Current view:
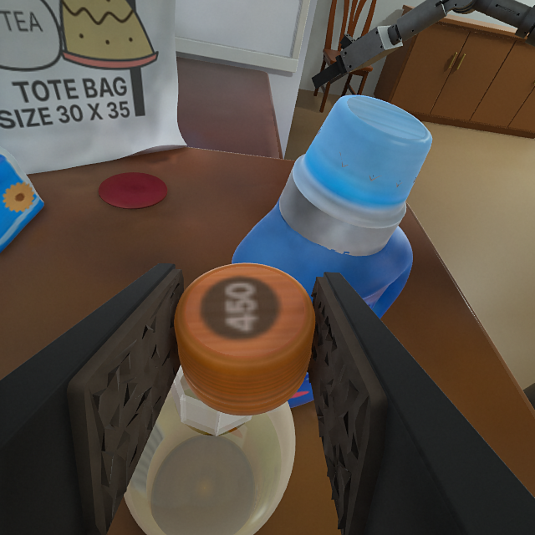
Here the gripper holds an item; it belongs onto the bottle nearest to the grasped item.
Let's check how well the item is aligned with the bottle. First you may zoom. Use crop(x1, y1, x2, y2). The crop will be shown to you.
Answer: crop(110, 230, 350, 470)
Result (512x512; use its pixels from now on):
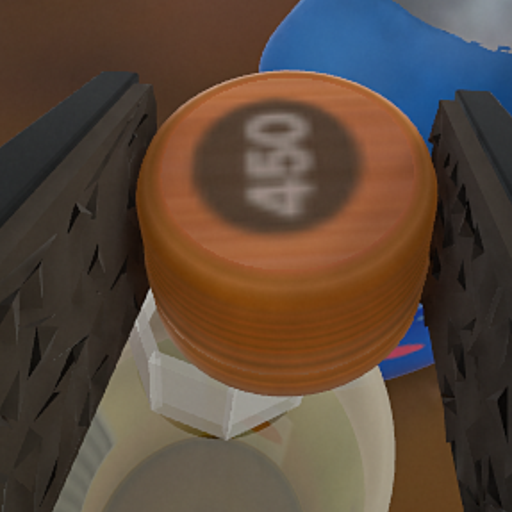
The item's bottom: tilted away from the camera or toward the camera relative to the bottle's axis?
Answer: toward
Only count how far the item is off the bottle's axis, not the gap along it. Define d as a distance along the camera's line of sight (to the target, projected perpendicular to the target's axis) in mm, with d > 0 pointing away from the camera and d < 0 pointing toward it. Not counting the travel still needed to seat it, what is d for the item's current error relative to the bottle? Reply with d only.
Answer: 1
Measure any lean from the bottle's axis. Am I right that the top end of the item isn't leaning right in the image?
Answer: Yes
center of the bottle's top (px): x=234, y=283
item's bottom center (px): x=289, y=265
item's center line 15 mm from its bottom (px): x=288, y=185
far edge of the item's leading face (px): x=304, y=164
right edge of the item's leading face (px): x=422, y=276
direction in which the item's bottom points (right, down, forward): [-0.04, 0.74, 0.67]
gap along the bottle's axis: 5 mm
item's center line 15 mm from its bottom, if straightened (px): x=306, y=192
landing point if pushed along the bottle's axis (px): x=284, y=286
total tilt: 8°
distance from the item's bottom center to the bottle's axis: 6 mm
